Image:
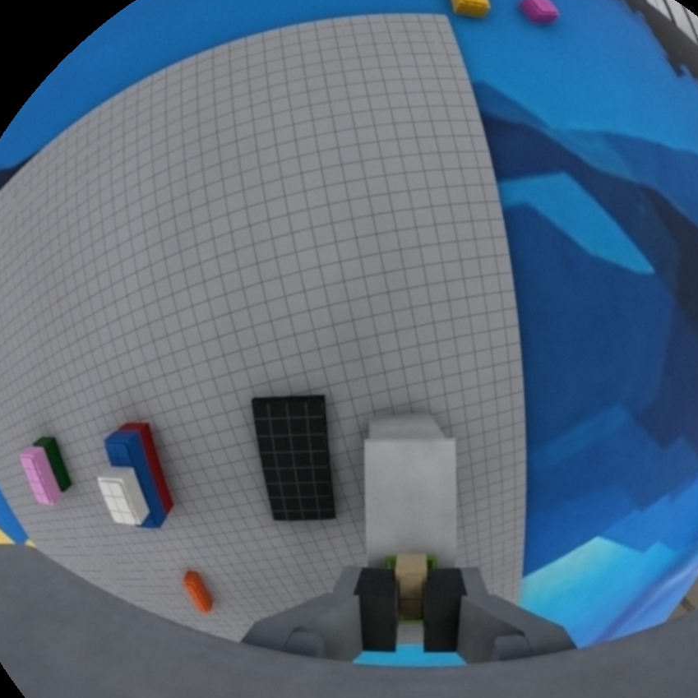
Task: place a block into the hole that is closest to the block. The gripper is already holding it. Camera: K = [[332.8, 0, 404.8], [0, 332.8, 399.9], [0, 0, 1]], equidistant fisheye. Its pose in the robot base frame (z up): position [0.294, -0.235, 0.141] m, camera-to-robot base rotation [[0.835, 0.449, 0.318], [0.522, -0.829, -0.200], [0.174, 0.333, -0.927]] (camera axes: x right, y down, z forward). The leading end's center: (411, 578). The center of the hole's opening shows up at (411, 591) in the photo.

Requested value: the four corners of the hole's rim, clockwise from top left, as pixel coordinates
(388, 559), (434, 559), (433, 620), (389, 620)
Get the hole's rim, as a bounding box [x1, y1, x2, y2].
[388, 559, 434, 620]
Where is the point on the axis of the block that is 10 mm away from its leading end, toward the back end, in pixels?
(410, 596)
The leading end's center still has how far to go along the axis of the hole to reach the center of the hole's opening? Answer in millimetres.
7.4 mm
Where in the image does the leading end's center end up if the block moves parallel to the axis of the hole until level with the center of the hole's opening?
(411, 569)
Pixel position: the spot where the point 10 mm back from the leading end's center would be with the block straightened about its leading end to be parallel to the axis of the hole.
(411, 593)
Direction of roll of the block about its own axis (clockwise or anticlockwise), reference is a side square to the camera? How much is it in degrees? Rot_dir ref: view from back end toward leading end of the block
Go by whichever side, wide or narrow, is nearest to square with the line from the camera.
1° anticlockwise
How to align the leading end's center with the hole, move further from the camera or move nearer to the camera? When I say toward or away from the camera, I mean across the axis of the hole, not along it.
further
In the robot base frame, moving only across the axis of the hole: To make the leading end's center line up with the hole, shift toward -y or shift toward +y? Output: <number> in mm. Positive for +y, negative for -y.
-6.2
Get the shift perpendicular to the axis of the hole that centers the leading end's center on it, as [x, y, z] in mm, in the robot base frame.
[3.1, -6.2, 3.5]
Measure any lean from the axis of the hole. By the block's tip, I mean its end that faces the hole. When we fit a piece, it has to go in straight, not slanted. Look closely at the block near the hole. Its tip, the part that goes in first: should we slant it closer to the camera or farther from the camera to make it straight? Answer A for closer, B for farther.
B
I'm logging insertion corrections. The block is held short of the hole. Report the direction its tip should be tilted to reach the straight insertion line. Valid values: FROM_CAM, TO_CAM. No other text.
FROM_CAM
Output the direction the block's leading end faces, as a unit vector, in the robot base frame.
[0.37, -0.22, -0.90]
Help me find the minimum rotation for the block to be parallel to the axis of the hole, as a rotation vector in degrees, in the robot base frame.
[-4, -2, -1]
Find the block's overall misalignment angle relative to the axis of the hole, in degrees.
5
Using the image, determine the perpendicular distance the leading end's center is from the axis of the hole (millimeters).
7.7
